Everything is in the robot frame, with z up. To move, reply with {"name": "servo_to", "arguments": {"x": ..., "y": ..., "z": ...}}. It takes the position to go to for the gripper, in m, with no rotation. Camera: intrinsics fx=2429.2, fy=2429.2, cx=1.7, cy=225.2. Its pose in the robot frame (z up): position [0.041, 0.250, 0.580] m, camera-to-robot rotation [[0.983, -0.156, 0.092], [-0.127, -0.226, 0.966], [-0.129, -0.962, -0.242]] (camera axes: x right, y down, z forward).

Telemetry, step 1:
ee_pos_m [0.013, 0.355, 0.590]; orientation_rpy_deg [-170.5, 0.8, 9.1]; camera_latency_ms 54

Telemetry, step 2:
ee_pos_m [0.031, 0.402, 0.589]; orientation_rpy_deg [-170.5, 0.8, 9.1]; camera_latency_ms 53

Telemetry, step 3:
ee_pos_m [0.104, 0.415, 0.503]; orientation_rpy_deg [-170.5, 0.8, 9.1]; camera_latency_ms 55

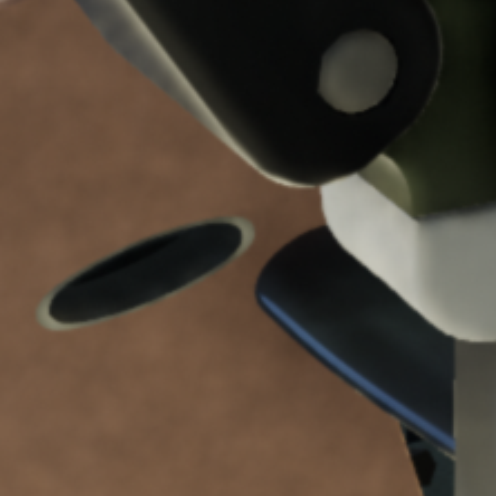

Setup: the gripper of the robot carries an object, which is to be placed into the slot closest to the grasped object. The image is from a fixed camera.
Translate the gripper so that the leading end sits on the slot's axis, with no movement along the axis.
{"name": "servo_to", "arguments": {"x": 0.091, "y": 0.413, "z": 0.498}}

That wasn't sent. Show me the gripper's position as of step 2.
[0.031, 0.402, 0.589]

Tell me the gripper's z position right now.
0.503 m

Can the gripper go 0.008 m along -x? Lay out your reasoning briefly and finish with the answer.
Now at [0.104, 0.415, 0.503]
Move by [-0.008, 0.000, 0.000]
x: 0.104 - 0.008 = 0.096
y: 0.415 + 0.000 = 0.415
z: 0.503 + 0.000 = 0.503
=> {"name": "servo_to", "arguments": {"x": 0.096, "y": 0.415, "z": 0.503}}
